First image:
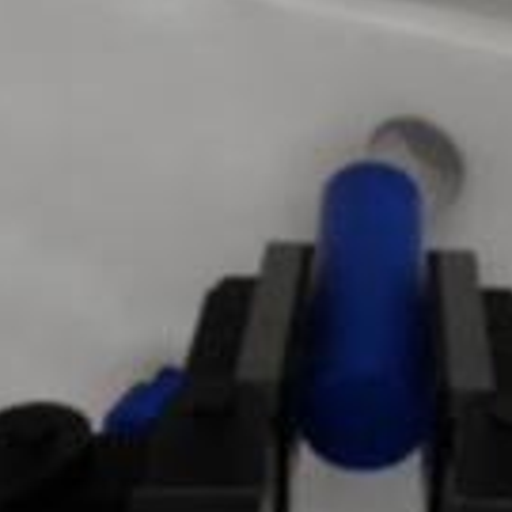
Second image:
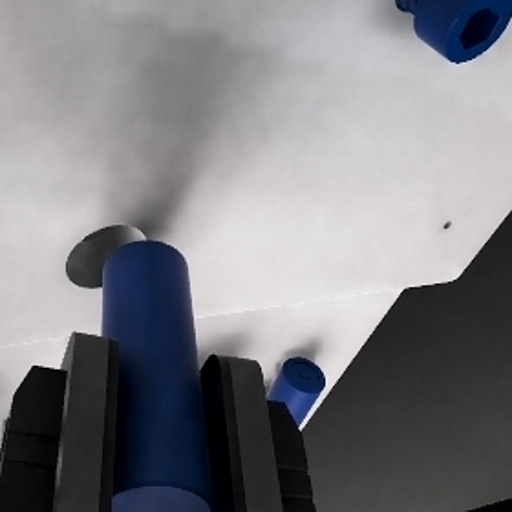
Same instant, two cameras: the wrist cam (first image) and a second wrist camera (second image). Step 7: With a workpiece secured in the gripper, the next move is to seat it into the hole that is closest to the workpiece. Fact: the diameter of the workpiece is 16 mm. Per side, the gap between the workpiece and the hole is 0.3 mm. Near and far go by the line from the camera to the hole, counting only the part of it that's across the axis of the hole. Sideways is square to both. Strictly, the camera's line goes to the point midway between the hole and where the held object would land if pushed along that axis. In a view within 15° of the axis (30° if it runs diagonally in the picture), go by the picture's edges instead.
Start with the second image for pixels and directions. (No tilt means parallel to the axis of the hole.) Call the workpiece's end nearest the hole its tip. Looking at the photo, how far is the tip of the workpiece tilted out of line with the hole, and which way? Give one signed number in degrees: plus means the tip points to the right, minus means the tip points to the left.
18°

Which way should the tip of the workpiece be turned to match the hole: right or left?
Left

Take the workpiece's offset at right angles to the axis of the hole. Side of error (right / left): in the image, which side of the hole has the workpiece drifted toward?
Right

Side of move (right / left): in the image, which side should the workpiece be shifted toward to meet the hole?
Left

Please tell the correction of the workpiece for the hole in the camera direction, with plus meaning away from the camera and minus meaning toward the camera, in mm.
+1 mm

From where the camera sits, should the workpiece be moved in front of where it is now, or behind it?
behind

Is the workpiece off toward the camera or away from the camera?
toward the camera

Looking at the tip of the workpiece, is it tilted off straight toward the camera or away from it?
Away

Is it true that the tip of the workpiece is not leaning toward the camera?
Yes
